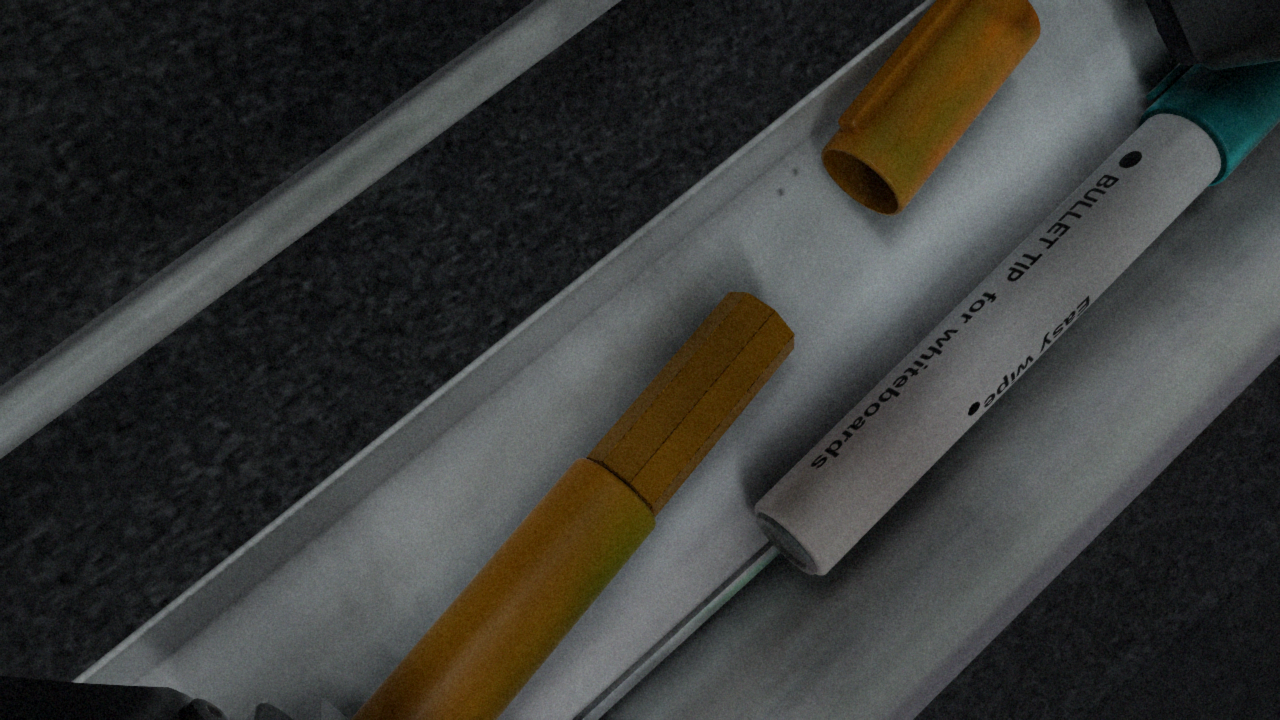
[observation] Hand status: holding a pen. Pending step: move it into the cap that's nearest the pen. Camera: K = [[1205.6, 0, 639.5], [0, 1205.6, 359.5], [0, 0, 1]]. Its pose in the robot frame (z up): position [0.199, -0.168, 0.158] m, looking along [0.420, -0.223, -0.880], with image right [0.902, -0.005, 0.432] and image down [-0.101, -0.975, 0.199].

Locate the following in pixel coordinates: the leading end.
x=761, y=320

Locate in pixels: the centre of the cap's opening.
x=860, y=182

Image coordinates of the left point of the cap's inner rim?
x=824, y=153

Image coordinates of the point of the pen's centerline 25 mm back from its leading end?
x=663, y=436

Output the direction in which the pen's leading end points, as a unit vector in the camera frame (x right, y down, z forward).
[0.63, -0.72, 0.29]

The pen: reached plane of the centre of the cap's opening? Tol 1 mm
No

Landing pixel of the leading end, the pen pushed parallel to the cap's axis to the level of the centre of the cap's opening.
x=865, y=196

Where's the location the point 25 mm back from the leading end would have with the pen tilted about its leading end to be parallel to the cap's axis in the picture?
x=661, y=440

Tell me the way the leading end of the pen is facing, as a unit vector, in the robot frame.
[0.76, 0.63, -0.13]

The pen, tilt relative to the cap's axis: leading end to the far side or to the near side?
Far side

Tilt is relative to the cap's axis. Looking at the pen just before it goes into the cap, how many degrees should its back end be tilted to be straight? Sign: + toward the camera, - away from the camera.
-9°

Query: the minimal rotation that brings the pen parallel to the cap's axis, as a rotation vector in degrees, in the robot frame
[5, -5, 5]

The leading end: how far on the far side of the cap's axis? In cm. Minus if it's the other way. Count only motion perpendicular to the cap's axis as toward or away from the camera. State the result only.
0.3

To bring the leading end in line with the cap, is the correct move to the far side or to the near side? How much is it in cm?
Near side, 0.3 cm

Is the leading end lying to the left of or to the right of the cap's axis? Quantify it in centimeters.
Right, 0.2 cm

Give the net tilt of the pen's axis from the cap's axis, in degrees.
9°
